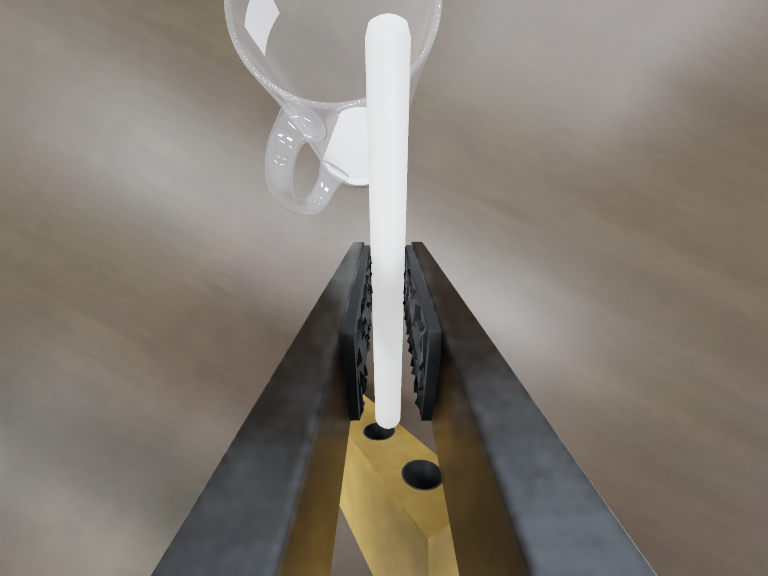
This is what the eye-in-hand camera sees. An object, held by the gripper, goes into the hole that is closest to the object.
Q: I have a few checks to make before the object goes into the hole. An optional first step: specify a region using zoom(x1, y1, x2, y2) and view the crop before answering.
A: zoom(310, 310, 450, 450)
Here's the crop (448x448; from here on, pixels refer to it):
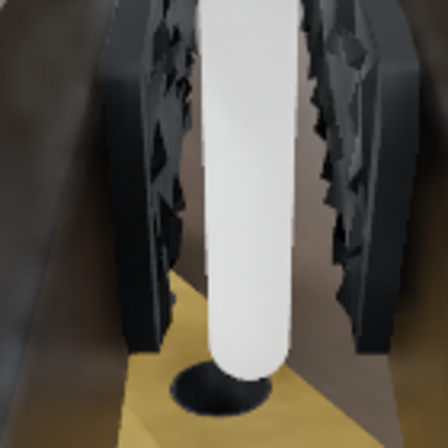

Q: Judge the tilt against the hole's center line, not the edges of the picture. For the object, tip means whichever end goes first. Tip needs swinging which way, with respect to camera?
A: Toward the camera.

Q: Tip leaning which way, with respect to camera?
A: Away from the camera.

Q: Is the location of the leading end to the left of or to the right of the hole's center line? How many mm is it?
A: right, 4.1 mm

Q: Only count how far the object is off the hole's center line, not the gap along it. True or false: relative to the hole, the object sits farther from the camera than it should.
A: True
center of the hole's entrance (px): (220, 386)
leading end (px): (249, 346)
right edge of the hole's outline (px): (267, 385)
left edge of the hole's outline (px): (174, 387)
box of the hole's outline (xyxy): [174, 361, 267, 414]
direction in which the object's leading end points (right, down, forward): [0.01, 0.90, 0.43]
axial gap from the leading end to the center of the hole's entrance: 4.5 mm
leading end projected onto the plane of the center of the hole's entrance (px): (249, 377)
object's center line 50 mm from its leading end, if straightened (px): (243, 0)
